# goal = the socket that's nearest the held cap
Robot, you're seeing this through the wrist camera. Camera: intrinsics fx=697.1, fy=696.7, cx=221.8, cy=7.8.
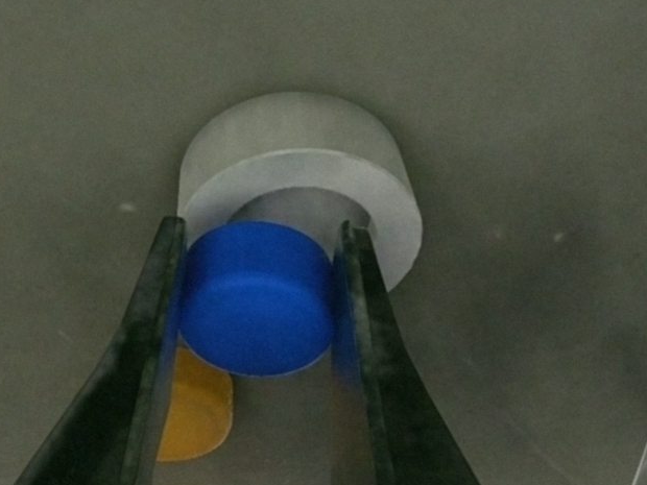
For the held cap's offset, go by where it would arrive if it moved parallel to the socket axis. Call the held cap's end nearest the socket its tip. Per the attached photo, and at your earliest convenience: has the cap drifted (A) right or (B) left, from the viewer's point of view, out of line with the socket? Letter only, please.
B
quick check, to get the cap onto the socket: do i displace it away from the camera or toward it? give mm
away from the camera, 4 mm
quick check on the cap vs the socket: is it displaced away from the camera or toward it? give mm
toward the camera, 4 mm
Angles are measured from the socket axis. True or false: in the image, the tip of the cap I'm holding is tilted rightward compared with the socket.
True
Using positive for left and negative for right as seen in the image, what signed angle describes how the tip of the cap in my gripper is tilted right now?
-4°
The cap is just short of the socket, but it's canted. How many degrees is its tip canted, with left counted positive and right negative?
-4°
